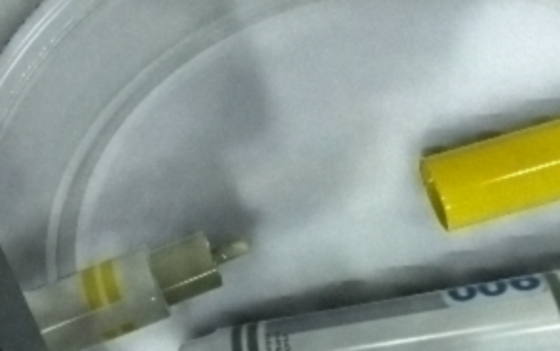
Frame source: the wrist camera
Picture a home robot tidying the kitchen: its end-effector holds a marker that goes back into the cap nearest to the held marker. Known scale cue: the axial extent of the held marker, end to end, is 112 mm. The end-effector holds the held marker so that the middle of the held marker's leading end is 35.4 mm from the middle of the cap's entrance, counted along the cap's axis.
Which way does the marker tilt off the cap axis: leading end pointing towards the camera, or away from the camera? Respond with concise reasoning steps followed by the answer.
Leading end at (251, 243)
30 mm back along its center line: (106, 300)
If it were straight, that would be at (107, 284)
The difference has a component of 6.1 px towards the camera
At about 1.6 px/mm, that's 6.1 / 1.6 = 3.8 mm
Its back end leans asin(3.8 / 30) = 7° that way, so its leading end points away from the camera
=> away
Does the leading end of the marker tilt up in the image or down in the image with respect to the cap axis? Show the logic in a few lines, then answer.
Leading end at (251, 243)
30 mm back along its center line: (106, 300)
If it were straight, that would be at (107, 284)
The difference has a component of 15.0 px down in the image
At about 5.25 px/mm, that's 15.0 / 5.25 = 2.9 mm
Its back end leans asin(2.9 / 30) = 6° that way, so its leading end points up in the image
=> up
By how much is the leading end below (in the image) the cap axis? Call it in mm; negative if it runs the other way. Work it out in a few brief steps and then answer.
Leading end at (251, 243), cap at (433, 194)
Gap along the axis ≈ 35.4 mm
Pushed straight in, it lands at (438, 189)
Its miss has a component of 3.7 px up in the image
Scale that way ≈ 5.55 px/mm
Offset = 3.7 / 5.55 = 0.7 mm
=> -0.7
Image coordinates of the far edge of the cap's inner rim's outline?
(428, 196)
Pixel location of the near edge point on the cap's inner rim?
(439, 193)
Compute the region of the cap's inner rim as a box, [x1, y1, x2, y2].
[419, 160, 448, 230]
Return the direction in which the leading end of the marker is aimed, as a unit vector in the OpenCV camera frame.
[0.92, -0.38, -0.05]
